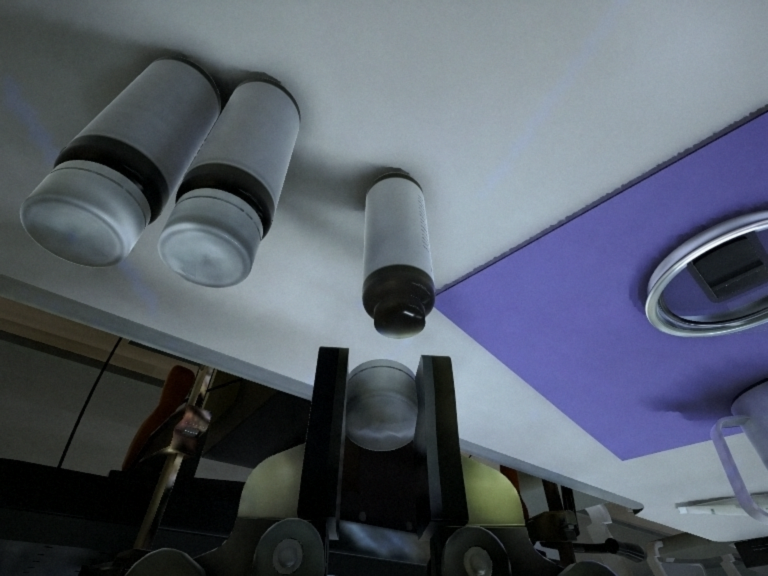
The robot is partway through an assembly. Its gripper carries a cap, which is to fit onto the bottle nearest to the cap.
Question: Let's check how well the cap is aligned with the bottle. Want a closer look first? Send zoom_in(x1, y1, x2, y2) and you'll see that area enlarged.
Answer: zoom_in(250, 240, 480, 470)
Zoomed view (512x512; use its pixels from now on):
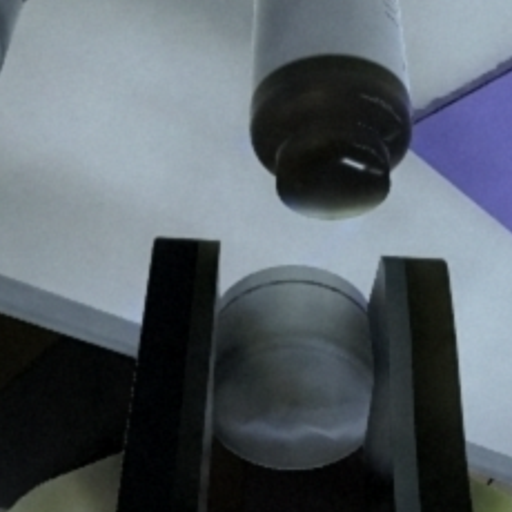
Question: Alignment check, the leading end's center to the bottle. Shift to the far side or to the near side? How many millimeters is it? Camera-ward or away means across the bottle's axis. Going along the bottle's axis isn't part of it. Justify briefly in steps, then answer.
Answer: Leading end at x=292, y=330, bottle at x=333, y=186
Gap along the axis ≈ 19.4 mm
Pushed straight on, it lands at x=292, y=208
Its miss has a component of 20.4 px to the far side
Scale that way ≈ 4.24 px/mm
Offset = 20.4 / 4.24 = 4.8 mm
Answer: 4.8 mm to the near side
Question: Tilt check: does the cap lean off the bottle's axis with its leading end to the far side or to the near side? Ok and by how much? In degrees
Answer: 21° to the far side
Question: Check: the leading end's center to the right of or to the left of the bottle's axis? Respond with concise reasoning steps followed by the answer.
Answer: Leading end at x=292, y=330, bottle at x=333, y=186
Gap along the axis ≈ 19.4 mm
Pushed straight on, it lands at x=292, y=208
Its miss has a component of 41.3 px left
Scale that way ≈ 7.07 px/mm
Offset = 41.3 / 7.07 = 5.8 mm
Answer: Left
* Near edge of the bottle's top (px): x=333, y=149
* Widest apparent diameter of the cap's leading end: 166 px
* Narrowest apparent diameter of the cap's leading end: 129 px
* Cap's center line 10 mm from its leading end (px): x=293, y=386
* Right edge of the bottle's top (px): x=391, y=185
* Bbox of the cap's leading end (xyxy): [209, 263, 375, 392]
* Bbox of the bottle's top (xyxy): [275, 149, 390, 220]
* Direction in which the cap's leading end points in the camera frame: [-0.01, -0.45, 0.89]
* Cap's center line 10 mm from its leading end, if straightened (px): x=292, y=405
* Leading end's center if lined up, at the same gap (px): x=338, y=310
